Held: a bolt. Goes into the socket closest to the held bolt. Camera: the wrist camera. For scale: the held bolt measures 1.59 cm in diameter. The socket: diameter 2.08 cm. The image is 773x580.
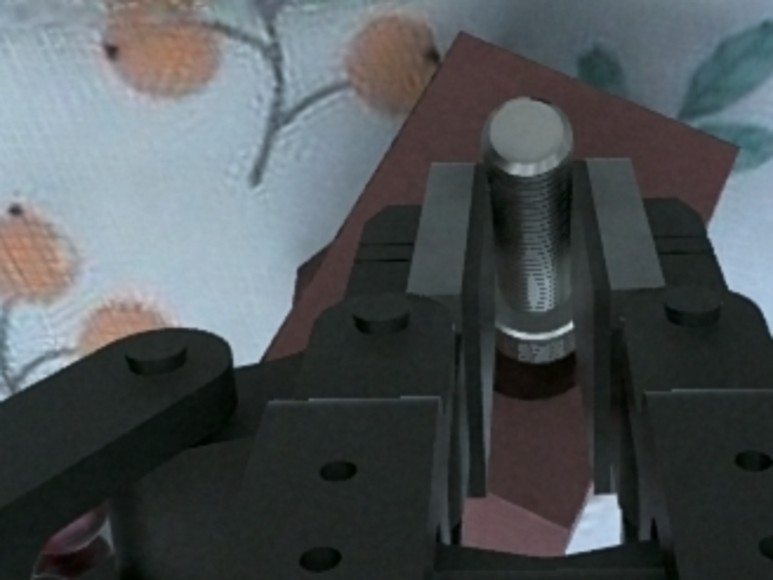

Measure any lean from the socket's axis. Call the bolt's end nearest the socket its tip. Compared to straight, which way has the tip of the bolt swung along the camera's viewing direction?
Away from the camera

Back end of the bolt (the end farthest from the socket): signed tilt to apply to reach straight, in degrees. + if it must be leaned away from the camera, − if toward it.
5°

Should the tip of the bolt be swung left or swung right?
It should be swung left.

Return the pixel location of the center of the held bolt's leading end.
(537, 310)

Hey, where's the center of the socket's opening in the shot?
(528, 332)

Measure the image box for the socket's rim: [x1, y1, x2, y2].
[454, 266, 601, 400]

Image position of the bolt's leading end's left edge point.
(480, 300)

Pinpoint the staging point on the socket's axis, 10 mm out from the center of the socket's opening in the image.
(534, 301)

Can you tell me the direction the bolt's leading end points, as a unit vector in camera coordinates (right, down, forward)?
[0.05, 0.44, 0.89]

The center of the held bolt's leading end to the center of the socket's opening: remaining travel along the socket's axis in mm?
7.8 mm

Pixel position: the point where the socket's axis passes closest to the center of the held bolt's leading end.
(533, 308)

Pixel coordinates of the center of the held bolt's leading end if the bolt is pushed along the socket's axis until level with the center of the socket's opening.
(532, 333)
